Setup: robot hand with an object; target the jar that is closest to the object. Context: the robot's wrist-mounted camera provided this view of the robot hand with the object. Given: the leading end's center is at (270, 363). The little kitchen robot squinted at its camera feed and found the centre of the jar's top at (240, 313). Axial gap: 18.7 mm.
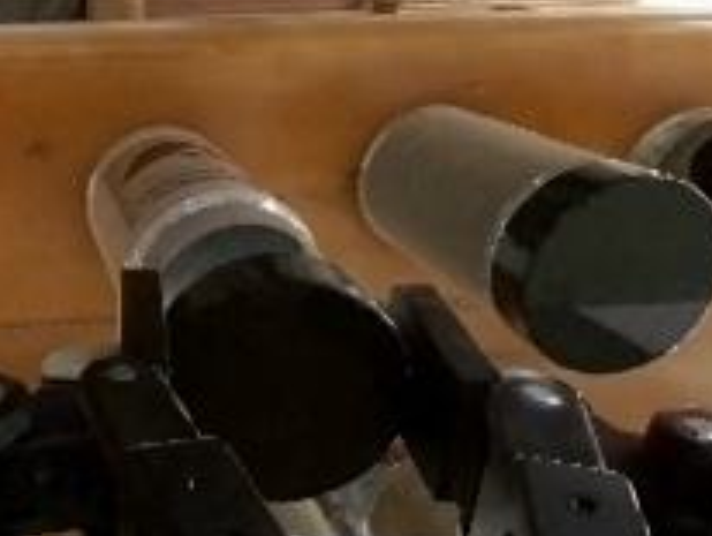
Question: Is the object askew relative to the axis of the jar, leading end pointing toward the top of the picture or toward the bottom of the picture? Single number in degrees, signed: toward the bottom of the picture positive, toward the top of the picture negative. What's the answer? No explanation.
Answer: -4

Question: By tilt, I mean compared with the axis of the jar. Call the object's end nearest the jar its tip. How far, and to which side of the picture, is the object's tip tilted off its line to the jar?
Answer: 8° to the right

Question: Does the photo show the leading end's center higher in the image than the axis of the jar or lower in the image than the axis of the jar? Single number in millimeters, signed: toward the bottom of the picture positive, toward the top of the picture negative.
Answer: 2

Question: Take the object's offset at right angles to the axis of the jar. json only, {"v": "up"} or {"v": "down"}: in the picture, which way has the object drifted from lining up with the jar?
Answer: {"v": "down"}
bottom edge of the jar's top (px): (233, 402)
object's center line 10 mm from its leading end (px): (279, 392)
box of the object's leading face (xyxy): [148, 251, 394, 463]
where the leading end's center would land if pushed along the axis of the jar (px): (242, 323)
